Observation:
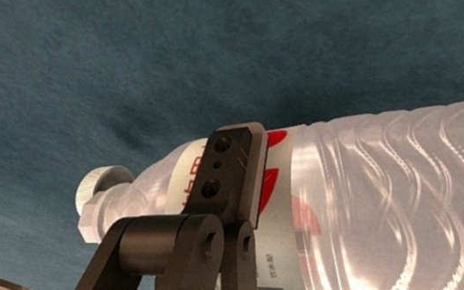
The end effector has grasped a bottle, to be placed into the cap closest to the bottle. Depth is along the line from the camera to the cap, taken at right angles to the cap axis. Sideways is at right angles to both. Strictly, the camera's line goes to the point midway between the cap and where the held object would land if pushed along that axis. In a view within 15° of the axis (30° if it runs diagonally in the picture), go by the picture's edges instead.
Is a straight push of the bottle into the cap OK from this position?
No. Move the bottle 12.0 mm up in the image and 10.2 mm away from the camera. Then push it straight in.
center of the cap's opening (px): (115, 193)
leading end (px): (100, 216)
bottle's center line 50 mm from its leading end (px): (177, 213)
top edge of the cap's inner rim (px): (119, 169)
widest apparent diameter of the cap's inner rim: 51 px
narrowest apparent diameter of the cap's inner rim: 36 px
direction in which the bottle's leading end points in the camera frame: [-0.93, 0.18, 0.31]
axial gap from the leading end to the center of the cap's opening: 2.3 mm
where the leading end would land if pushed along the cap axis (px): (97, 216)
